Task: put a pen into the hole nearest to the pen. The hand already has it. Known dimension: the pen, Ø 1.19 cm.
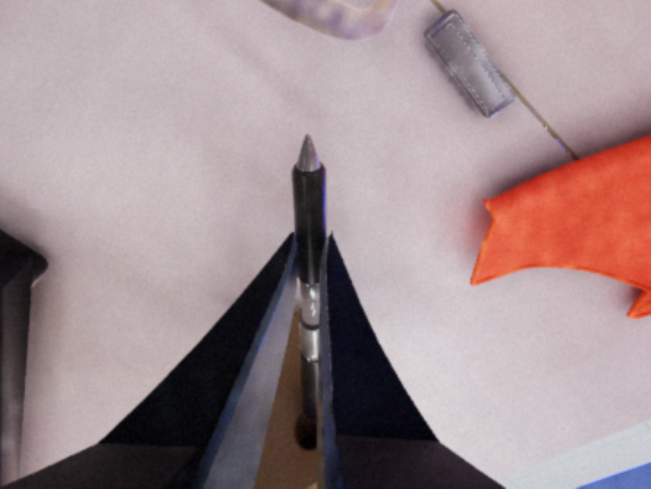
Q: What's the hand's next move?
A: Move the pen 3 mm left and 8 mm towards the camera. Then push it straight in.
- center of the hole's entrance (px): [310, 429]
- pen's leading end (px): [316, 405]
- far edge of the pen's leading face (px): [315, 390]
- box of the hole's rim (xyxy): [295, 411, 325, 449]
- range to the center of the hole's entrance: 18.2 cm
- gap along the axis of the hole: 1 mm
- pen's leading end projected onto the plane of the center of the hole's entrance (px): [316, 406]
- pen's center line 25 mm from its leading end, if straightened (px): [315, 370]
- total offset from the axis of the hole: 9 mm
